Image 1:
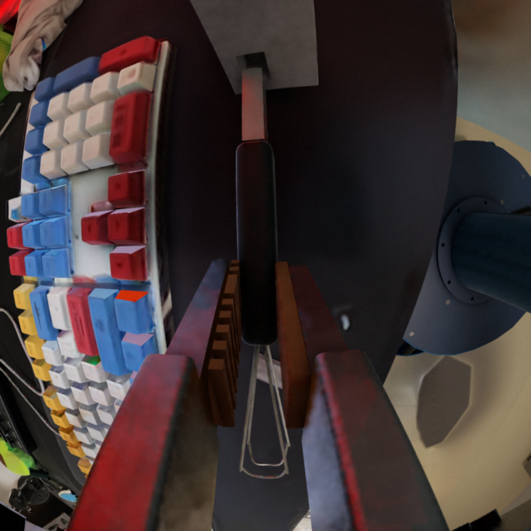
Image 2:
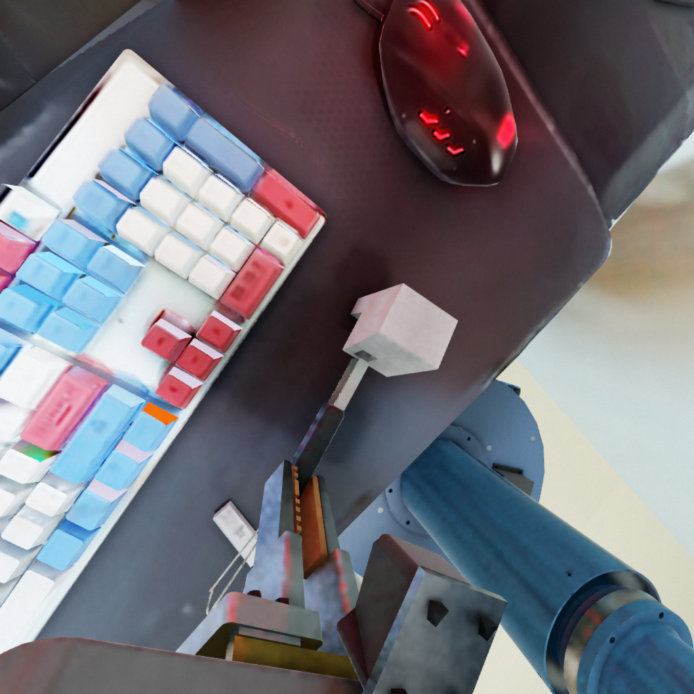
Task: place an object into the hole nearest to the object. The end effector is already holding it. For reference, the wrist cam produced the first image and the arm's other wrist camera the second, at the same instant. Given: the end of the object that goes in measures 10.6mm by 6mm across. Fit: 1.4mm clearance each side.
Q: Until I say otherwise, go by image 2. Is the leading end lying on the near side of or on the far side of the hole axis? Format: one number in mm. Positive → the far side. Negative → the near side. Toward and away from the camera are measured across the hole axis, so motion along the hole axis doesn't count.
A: 2.0
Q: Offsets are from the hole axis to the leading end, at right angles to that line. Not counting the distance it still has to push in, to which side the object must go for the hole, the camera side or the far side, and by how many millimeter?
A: To the camera side, 2.0 mm.
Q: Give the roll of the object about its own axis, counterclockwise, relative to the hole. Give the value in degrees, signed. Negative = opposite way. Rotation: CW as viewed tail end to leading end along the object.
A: -4
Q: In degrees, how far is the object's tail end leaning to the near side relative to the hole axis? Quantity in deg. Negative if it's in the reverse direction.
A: -6
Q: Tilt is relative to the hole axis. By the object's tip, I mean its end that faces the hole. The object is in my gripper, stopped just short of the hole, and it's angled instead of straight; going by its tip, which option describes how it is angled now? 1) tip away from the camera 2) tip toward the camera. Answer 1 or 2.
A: 2
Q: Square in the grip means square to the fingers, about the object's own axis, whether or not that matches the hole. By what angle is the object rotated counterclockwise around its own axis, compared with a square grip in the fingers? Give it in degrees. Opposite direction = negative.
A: 7
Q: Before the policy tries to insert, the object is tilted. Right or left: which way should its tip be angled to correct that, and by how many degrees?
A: Left, 2 degrees
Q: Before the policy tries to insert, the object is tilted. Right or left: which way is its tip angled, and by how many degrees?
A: Right, 2 degrees
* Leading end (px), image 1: (254, 77)
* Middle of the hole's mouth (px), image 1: (254, 68)
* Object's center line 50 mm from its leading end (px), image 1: (258, 227)
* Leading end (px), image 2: (361, 360)
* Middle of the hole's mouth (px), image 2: (365, 356)
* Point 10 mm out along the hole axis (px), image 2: (356, 373)
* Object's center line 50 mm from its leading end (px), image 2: (311, 449)
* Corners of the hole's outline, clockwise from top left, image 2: (353, 353), (362, 349), (377, 359), (367, 362)
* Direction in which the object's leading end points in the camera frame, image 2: [0.48, -0.86, 0.18]
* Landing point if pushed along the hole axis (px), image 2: (363, 356)
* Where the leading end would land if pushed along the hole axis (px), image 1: (254, 72)
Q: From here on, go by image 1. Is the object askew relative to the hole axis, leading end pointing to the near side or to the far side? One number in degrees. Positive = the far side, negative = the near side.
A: -6
